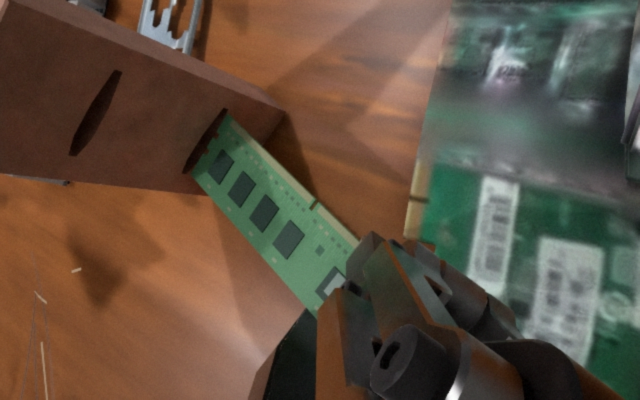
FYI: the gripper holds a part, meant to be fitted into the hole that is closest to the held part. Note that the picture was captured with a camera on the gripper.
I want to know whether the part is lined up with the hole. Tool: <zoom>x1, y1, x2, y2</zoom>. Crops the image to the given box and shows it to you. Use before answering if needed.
<zoom>110, 120, 370, 380</zoom>
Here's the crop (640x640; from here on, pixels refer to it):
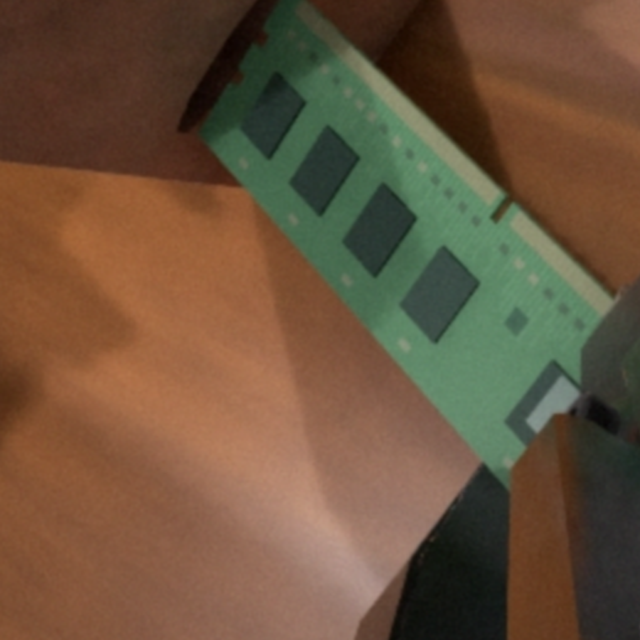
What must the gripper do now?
Move the part 1.9 mm to the near side. Then push it straight in.
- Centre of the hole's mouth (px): (233, 54)
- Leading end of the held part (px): (244, 60)
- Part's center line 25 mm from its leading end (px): (330, 155)
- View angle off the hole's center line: 49°
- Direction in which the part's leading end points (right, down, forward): [-0.64, -0.63, 0.44]
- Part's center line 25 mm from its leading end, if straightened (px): (327, 157)
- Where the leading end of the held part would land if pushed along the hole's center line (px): (241, 57)
